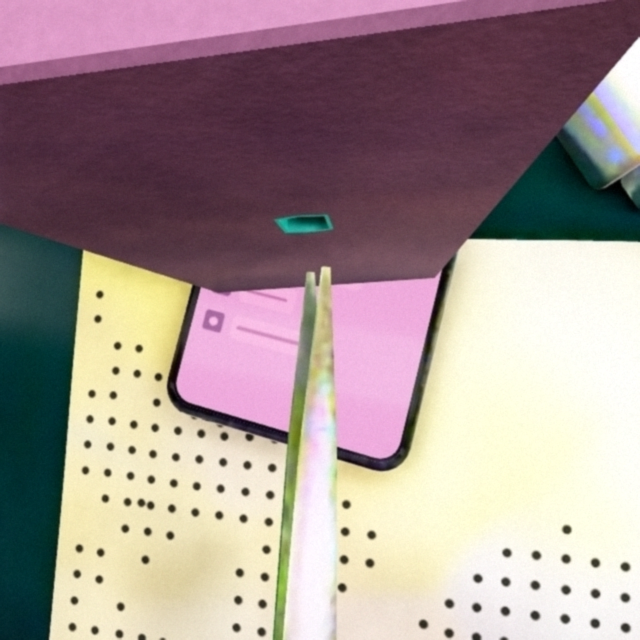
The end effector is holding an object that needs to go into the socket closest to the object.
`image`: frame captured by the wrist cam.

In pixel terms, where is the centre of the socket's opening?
x=305, y=224

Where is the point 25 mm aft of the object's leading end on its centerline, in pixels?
x=312, y=426

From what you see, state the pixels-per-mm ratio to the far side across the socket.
1.8

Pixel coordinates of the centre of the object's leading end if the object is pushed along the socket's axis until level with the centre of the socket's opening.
x=316, y=234

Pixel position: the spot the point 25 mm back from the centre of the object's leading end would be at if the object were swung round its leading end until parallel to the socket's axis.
x=326, y=425

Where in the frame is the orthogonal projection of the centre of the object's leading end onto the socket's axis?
x=307, y=261

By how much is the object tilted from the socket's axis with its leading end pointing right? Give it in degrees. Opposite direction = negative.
+5.1

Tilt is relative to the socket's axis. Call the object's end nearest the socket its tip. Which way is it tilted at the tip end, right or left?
right

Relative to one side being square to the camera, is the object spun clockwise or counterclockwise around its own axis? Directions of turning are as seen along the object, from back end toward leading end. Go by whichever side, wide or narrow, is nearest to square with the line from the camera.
clockwise

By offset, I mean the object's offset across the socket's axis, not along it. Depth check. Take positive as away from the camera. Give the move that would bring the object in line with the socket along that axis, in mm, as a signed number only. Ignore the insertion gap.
-6.6

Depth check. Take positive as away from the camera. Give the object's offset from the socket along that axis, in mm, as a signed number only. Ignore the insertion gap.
+6.6

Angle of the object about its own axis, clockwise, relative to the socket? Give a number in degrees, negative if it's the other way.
+34.6
